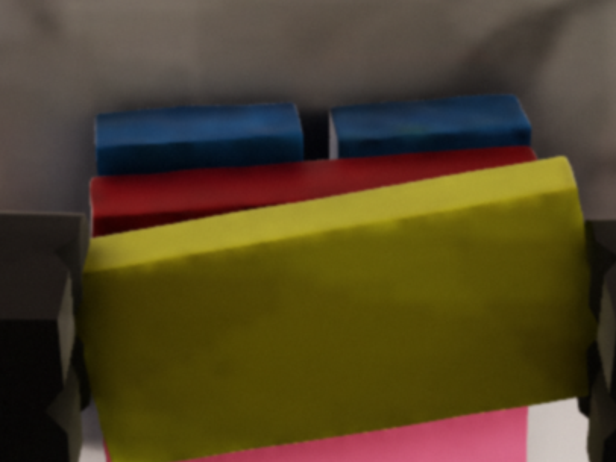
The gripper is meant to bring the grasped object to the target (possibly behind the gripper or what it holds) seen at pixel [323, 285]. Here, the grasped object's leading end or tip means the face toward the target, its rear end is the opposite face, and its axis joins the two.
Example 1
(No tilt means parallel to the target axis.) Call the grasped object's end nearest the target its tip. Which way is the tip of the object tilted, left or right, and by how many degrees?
Right, 6 degrees
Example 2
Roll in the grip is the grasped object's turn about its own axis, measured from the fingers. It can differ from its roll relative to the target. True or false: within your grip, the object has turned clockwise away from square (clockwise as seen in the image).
False
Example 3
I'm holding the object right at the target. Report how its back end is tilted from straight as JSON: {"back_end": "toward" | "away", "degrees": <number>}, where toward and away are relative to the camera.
{"back_end": "toward", "degrees": 10}
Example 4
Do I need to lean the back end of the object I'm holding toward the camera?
No.
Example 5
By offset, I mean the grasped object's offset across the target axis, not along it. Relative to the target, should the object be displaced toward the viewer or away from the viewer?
Away from the viewer
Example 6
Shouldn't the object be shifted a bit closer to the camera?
No
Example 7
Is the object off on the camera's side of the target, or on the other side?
the camera's side
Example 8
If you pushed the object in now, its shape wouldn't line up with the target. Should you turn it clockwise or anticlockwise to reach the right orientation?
Turn it clockwise.
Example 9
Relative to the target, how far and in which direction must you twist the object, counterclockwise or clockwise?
Twist it 10° clockwise.
